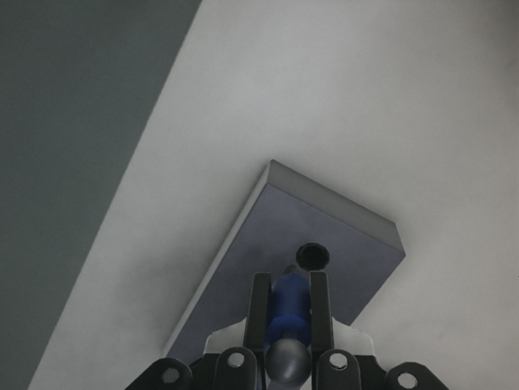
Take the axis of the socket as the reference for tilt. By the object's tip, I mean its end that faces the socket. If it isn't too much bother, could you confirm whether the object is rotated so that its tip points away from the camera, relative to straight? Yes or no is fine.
Yes
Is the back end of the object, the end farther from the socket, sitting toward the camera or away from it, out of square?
Toward the camera
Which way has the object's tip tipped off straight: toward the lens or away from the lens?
Away from the lens, by 5°.
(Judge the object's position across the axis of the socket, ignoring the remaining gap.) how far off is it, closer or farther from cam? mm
farther, 2 mm
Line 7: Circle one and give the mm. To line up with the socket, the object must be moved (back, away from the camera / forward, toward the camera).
Forward, toward the camera, 2 mm
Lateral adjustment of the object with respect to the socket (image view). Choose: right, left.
Right
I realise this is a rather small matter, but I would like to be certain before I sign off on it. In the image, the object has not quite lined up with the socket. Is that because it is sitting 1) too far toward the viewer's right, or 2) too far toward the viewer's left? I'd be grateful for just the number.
2
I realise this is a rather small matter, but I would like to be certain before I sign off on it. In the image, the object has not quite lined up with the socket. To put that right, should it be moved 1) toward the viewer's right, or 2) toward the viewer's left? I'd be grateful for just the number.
1
